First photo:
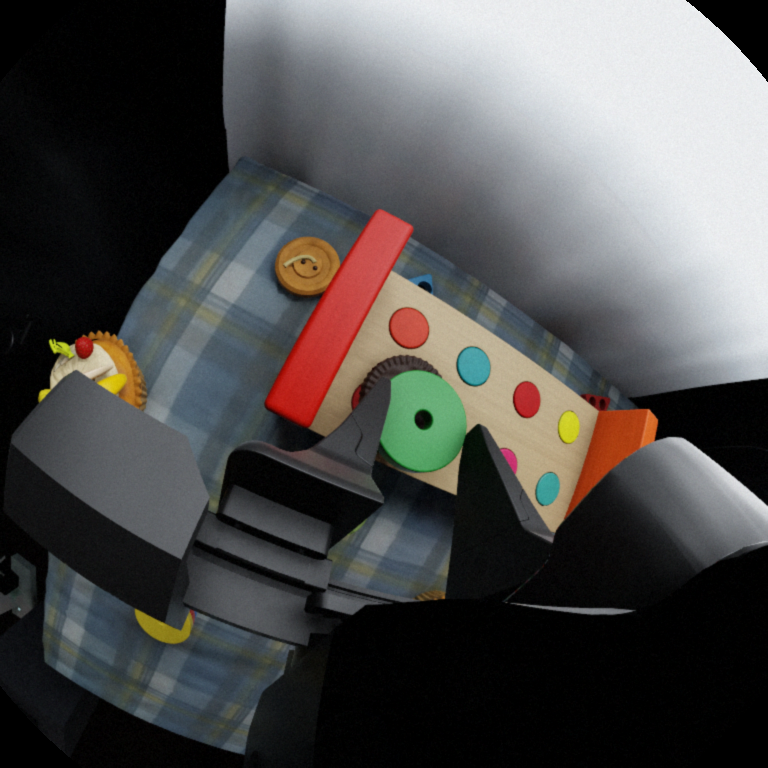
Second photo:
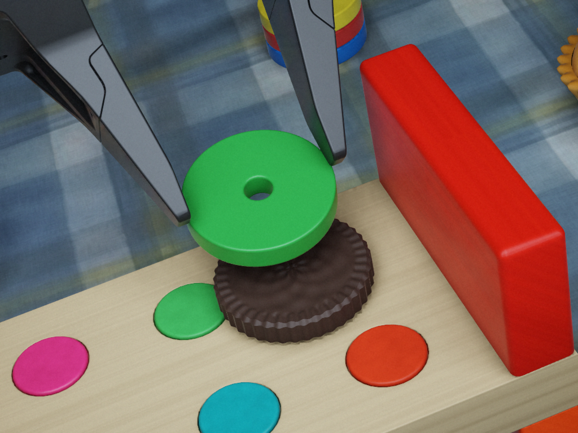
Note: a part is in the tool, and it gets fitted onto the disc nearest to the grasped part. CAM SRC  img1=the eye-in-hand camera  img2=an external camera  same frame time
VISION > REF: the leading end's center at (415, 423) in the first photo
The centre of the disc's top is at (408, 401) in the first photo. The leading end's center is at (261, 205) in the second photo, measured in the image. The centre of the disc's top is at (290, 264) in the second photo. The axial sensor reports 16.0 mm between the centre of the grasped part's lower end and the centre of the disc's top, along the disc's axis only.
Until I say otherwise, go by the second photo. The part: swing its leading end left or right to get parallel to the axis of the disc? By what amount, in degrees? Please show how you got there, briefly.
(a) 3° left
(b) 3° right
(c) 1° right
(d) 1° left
Leading end at (261, 205)
10 mm back along its center line: (257, 182)
If it were straight, that would be at (254, 178)
The difference has a component of 1.7 px right
At about 3.64 px/mm, that's 1.7 / 3.64 = 0.5 mm
Its back end leans asin(0.5 / 10) = 3° that way, so its leading end points left
Answer: b

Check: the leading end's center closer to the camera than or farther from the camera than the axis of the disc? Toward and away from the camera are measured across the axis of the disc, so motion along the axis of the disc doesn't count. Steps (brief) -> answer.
The second photo: leading end at (261, 205), disc at (290, 264)
The first photo: leading end at (415, 423), disc at (408, 401)
Let g be the gap along the axis, d the offset away from the second photo's camera, and s the offset to the right in the second photo
s ≈ -3.8 mm
In the second photo it looks 18.2 mm out along the axis: 0.74 g + 0.68 d = 18.2
In the first photo it looks 2.3 mm out along the axis: 0.35 g - 0.63 d - 0.7 s = 2.3
Solving: g = 15.9 mm, d = 9.4 mm
Answer: farther

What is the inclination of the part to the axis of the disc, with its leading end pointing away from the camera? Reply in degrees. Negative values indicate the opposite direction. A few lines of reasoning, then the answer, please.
Leading end at (261, 205)
10 mm back along its center line: (257, 182)
If it were straight, that would be at (254, 178)
The difference has a component of 4.6 px closer to the camera
At about 2.29 px/mm, that's 4.6 / 2.29 = 2.0 mm
Its back end leans asin(2.0 / 10) = 12° that way, so its leading end points farther from the camera
Answer: 12

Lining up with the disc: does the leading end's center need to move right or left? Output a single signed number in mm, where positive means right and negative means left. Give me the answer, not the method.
3.8
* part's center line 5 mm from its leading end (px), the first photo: (420, 421)
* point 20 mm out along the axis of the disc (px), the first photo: (424, 399)
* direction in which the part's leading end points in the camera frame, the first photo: [-0.35, 0.27, 0.90]
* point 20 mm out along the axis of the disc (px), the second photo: (277, 212)
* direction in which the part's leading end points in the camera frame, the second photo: [0.10, 0.60, 0.79]
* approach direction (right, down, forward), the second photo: [0.18, 0.74, 0.65]
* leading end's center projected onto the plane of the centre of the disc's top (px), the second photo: (271, 246)
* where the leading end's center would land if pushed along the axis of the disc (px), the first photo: (403, 422)

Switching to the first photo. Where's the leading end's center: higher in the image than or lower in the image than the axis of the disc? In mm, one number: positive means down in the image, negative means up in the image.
9.9
